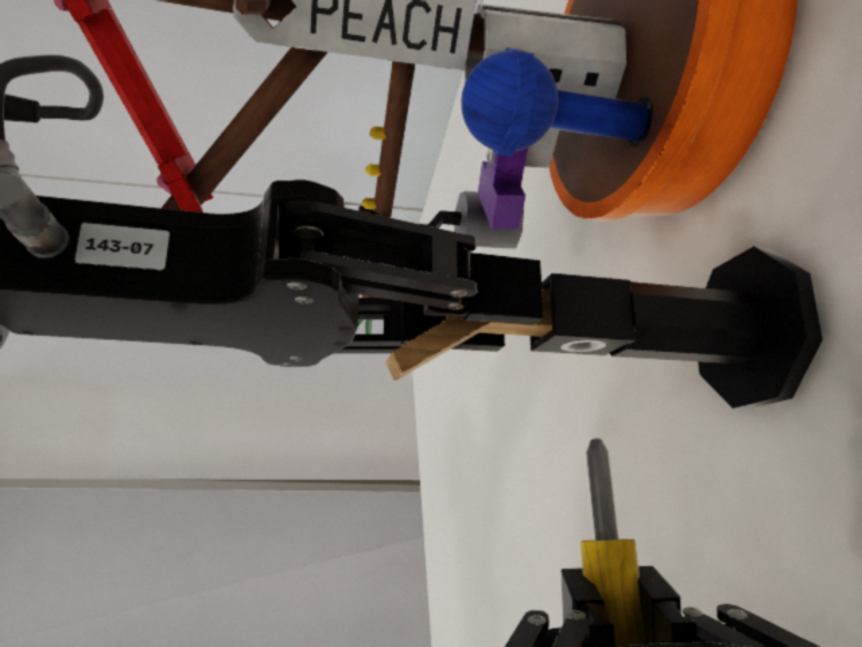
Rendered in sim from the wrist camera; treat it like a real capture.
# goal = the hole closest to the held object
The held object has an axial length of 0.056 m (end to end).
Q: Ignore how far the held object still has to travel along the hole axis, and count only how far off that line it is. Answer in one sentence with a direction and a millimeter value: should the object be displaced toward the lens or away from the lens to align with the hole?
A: It should be displaced 6 mm away from the lens.
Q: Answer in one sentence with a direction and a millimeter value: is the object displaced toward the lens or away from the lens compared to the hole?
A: It is displaced 6 mm toward the lens.
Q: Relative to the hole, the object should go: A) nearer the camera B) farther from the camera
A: B
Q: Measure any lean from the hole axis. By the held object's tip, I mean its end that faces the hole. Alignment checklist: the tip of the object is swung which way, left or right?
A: left
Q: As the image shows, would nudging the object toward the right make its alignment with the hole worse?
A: Yes
